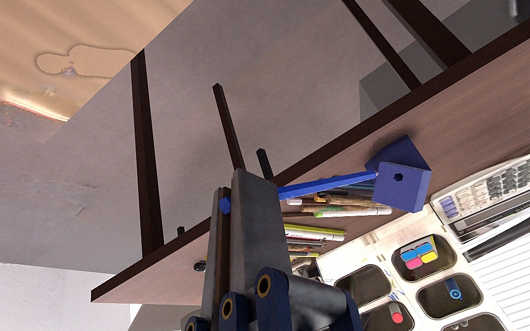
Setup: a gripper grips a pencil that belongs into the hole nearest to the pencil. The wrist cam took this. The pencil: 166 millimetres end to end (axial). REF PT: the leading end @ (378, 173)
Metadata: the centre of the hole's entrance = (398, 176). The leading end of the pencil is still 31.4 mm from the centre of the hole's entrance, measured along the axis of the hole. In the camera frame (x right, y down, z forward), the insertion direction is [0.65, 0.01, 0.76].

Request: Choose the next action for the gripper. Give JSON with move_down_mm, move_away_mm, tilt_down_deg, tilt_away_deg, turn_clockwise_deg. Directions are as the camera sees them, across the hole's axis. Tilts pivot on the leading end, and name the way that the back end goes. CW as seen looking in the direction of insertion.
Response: {"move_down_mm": 3.7, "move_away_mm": -5.1, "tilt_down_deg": -4, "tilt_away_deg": 0, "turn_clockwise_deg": 0}
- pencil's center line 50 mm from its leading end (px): (349, 179)
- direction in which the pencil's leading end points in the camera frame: [0.65, -0.07, 0.76]
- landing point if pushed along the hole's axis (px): (392, 172)
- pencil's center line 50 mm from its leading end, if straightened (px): (350, 173)
